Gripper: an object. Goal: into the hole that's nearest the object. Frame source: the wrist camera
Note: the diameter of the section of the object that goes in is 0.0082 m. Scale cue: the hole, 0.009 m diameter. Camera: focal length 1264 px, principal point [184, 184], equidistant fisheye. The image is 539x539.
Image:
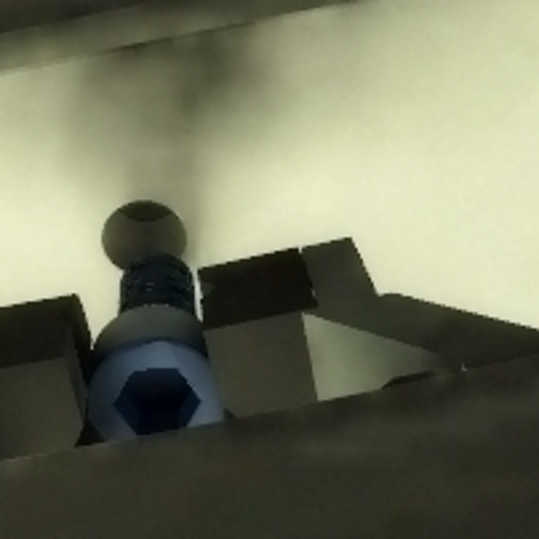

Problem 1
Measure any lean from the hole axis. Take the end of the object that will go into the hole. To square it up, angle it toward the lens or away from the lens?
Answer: Toward the lens
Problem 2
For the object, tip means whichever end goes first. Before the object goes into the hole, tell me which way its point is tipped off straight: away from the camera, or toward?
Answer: Away
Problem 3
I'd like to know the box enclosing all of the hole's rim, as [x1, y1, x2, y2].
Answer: [103, 202, 184, 275]
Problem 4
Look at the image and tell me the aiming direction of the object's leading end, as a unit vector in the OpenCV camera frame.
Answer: [-0.01, -0.30, 0.95]
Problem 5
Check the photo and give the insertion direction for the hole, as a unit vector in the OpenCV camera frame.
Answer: [-0.01, -0.42, 0.91]
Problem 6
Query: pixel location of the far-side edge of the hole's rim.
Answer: [142, 275]
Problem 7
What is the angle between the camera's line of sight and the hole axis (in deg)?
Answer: 27 deg
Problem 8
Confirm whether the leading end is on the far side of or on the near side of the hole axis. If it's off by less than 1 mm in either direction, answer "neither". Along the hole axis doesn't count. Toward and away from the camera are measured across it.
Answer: Far side
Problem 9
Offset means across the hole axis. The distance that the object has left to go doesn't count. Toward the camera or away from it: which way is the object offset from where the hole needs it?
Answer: Away
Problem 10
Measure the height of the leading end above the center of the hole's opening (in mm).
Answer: 4 mm
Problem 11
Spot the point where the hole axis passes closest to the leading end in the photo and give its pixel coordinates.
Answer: [143, 254]
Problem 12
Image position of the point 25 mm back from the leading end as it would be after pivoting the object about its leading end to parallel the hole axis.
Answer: [155, 417]
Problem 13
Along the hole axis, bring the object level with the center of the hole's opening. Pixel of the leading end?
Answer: [157, 269]
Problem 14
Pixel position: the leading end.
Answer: [157, 285]
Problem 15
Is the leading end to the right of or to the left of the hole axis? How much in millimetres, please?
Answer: Right, 2 mm
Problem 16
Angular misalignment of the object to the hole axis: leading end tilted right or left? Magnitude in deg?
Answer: 0 deg
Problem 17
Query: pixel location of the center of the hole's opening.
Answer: [143, 239]
